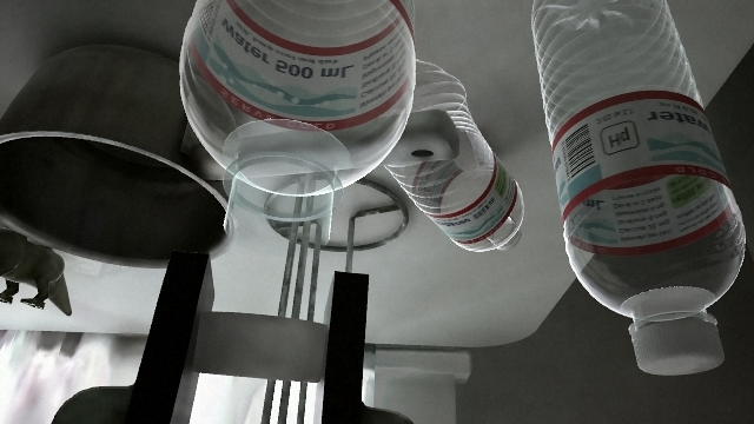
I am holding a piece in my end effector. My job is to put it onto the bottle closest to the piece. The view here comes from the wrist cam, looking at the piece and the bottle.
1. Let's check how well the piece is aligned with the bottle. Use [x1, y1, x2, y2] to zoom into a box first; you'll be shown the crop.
[90, 20, 490, 420]
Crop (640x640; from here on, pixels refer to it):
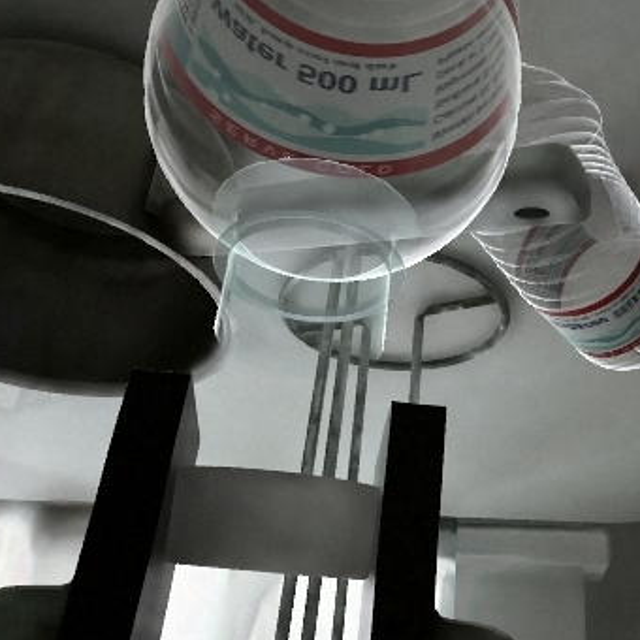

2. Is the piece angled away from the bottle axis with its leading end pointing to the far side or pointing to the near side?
Near side

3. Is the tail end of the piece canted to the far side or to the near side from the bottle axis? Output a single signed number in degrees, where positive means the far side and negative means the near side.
15

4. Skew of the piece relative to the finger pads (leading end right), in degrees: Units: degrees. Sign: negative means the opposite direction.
0

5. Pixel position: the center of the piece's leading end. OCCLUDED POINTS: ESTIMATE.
(280, 481)

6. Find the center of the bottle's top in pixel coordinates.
(309, 275)

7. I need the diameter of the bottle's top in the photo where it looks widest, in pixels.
192

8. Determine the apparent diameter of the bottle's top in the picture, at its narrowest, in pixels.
102

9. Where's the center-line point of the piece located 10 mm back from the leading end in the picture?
(269, 561)

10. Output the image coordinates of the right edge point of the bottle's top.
(404, 289)

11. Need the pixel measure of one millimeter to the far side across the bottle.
3.6

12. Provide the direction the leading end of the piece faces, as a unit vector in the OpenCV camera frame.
[0.08, -0.95, 0.29]

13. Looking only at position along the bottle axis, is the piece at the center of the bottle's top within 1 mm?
No

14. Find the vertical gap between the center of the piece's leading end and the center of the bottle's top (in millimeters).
32

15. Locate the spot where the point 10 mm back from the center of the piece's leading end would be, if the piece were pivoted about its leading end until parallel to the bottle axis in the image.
(269, 558)

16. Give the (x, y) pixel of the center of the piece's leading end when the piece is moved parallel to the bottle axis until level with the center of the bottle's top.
(310, 275)
